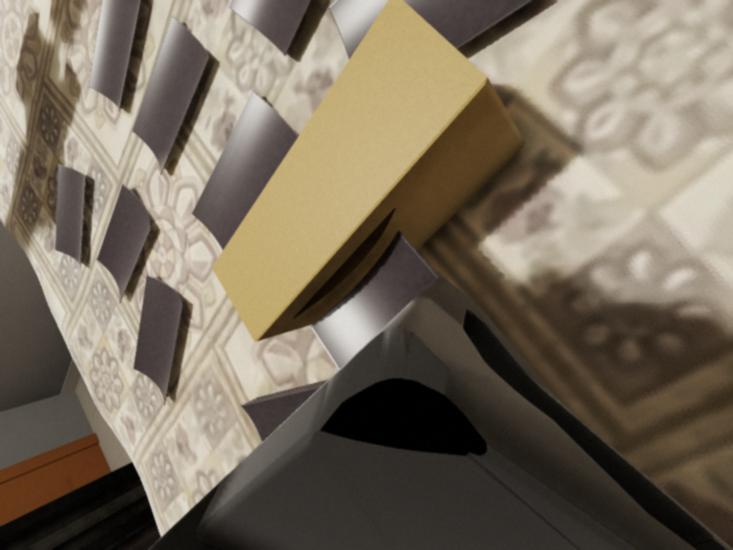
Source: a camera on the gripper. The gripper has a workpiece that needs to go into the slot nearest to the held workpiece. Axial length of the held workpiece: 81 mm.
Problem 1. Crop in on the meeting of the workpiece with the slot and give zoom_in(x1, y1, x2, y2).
zoom_in(210, 120, 450, 360)
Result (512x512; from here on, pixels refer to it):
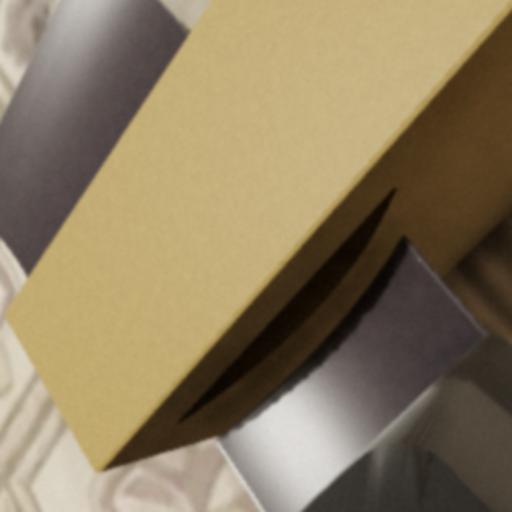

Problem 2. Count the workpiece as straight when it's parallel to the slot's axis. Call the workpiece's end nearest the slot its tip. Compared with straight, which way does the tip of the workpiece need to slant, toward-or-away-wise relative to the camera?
Toward the camera

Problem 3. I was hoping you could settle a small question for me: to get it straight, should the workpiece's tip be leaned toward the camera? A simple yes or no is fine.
Yes

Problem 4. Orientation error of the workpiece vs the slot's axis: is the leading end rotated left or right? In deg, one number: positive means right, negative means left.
-1

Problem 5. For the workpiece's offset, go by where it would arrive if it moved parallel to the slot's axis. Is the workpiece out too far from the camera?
Yes

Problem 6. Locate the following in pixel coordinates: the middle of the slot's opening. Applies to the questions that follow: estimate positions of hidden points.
(292, 317)

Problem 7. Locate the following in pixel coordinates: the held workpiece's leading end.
(310, 346)

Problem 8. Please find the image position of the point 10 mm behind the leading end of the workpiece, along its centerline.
(347, 396)

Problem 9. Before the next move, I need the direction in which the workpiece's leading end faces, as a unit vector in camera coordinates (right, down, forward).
[-0.58, -0.75, 0.32]

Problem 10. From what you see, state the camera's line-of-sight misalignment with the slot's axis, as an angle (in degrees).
71

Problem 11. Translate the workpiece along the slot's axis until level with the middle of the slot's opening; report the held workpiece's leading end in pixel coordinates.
(298, 329)

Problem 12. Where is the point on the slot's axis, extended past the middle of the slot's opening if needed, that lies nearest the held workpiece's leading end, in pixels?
(305, 334)

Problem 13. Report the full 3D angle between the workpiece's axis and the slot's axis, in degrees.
2
